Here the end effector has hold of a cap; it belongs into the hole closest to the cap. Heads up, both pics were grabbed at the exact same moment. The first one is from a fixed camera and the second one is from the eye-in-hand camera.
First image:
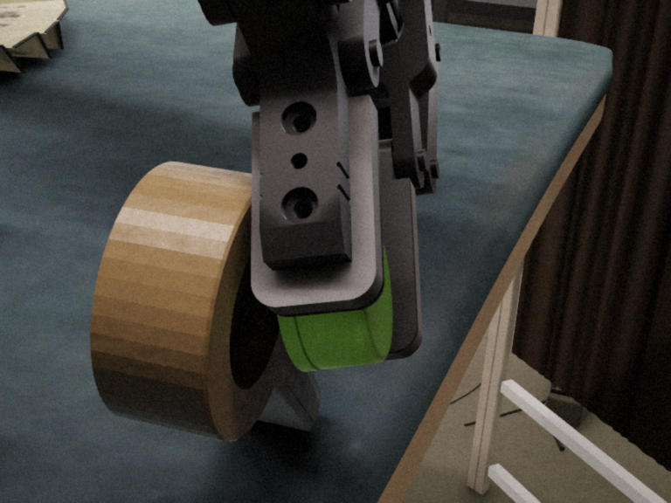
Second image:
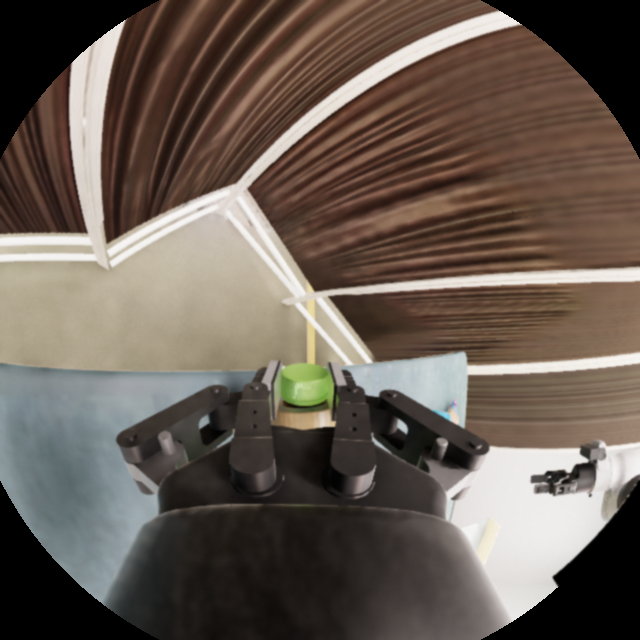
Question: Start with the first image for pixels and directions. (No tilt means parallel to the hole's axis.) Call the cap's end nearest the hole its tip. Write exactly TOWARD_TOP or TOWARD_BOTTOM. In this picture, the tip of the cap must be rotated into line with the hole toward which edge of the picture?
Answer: TOWARD_TOP
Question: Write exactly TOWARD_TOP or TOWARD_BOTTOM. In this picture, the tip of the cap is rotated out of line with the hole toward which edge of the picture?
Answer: TOWARD_BOTTOM
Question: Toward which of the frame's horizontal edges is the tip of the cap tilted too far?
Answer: Toward the bottom edge
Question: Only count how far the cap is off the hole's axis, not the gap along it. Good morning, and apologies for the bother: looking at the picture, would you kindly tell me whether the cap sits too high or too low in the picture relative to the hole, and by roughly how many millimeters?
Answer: Too high, by 4.6 mm
